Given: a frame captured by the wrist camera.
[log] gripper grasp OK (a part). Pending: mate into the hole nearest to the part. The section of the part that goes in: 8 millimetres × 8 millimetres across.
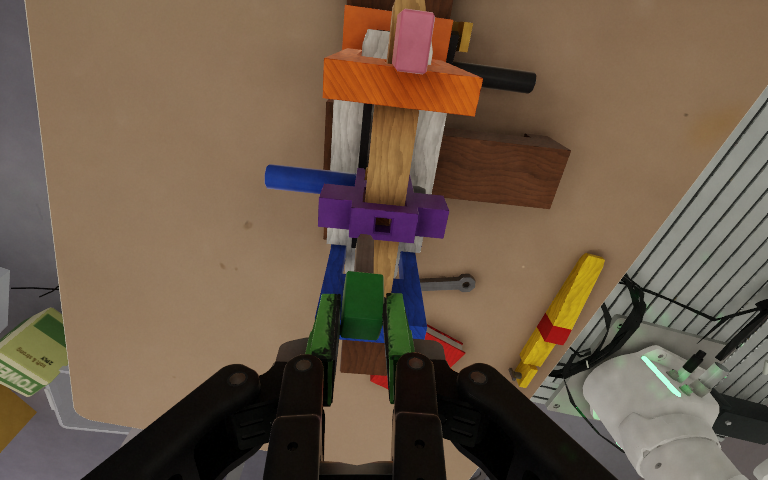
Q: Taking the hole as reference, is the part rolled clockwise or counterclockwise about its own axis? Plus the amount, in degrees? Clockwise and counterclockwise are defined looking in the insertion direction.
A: 3 degrees clockwise

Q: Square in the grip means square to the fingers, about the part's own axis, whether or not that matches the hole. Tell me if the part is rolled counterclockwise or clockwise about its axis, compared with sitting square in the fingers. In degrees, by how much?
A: 7 degrees clockwise

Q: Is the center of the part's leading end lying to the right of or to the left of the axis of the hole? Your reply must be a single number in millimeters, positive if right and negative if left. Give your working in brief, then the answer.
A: Leading end at [364, 237], hole at [383, 226]
Gap along the axis ≈ 18.8 mm
Pushed straight in, it lands at [366, 220]
Its miss has a component of 17.2 px left
Scale that way ≈ 1.87 px/mm
Offset = 17.2 / 1.87 = 9.2 mm
Answer: -9.2

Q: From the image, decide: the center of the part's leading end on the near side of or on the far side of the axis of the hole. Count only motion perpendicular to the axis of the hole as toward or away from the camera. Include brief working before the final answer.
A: Leading end at [364, 237], hole at [383, 226]
Gap along the axis ≈ 18.8 mm
Pushed straight in, it lands at [366, 220]
Its miss has a component of 4.7 px to the near side
Scale that way ≈ 1.68 px/mm
Offset = 4.7 / 1.68 = 2.8 mm
Answer: near side

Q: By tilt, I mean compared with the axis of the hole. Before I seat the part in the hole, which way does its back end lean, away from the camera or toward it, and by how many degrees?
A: Away from the camera, by 15 degrees.

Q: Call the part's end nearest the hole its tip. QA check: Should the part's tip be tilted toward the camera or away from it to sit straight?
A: The tip should be tilted 15° away from the camera.

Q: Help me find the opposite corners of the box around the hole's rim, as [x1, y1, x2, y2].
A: [373, 217, 392, 234]

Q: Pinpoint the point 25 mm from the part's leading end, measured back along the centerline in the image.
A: [363, 276]
